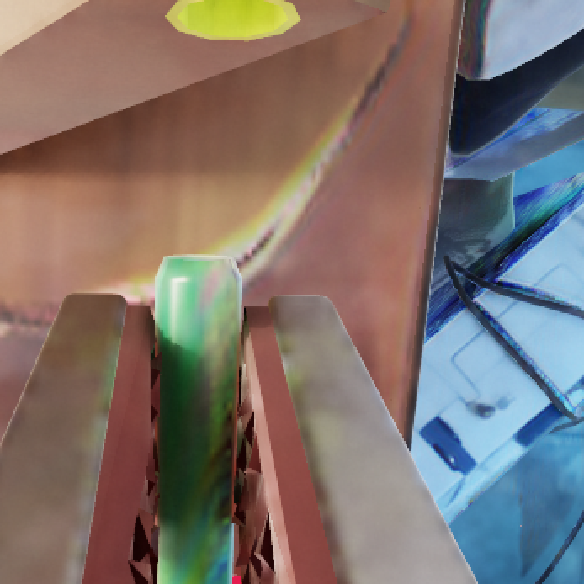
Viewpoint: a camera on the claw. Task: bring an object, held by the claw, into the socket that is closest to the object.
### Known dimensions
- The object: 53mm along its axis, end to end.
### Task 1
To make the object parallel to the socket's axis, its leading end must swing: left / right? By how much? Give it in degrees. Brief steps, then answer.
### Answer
Leading end at [198, 257]
20 mm back along its center line: [195, 493]
If it were straight, that would be at [191, 504]
The difference has a component of 2.7 px right
At about 11.81 px/mm, that's 2.7 / 11.81 = 0.2 mm
Its rear end leans asin(0.2 / 20) = 1° that way, so its leading end points left
Final answer: right, 1°

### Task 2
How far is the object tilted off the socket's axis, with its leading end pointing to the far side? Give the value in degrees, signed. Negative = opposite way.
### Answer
-9

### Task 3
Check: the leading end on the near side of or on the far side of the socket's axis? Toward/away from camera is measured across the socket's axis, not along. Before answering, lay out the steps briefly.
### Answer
Leading end at [198, 257], socket at [232, 18]
Gap along the axis ≈ 18.6 mm
Pushed straight in, it lands at [206, 6]
Its miss has a component of 10.8 px to the near side
Scale that way ≈ 4.9 px/mm
Offset = 10.8 / 4.9 = 2.2 mm
Final answer: near side

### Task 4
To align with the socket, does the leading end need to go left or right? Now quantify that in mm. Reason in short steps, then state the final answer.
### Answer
Leading end at [198, 257], socket at [232, 18]
Gap along the axis ≈ 18.6 mm
Pushed straight in, it lands at [206, 6]
Its miss has a component of 26.8 px left
Scale that way ≈ 12.97 px/mm
Offset = 26.8 / 12.97 = 2.1 mm
Final answer: right, 2.1 mm

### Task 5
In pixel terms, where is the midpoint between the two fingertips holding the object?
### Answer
[195, 388]

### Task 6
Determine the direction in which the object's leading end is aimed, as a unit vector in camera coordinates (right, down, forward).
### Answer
[0.01, -0.96, -0.29]

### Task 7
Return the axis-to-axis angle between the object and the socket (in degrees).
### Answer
9°
